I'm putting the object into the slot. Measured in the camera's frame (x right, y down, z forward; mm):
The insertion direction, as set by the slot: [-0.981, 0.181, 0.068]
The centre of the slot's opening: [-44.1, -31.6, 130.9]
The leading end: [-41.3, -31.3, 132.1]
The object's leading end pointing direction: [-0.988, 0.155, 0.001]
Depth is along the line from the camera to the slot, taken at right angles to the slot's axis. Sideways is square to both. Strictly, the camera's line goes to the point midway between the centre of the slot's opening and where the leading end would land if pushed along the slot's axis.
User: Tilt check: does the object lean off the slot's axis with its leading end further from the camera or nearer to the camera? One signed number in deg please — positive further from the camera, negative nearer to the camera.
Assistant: -3.2
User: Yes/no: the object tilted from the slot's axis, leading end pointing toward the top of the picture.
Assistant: yes
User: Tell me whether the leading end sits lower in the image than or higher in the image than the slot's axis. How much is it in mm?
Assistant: lower, 1.2 mm
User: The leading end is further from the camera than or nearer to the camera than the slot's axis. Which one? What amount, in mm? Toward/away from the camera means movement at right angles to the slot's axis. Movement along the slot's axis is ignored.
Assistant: further, 1.1 mm
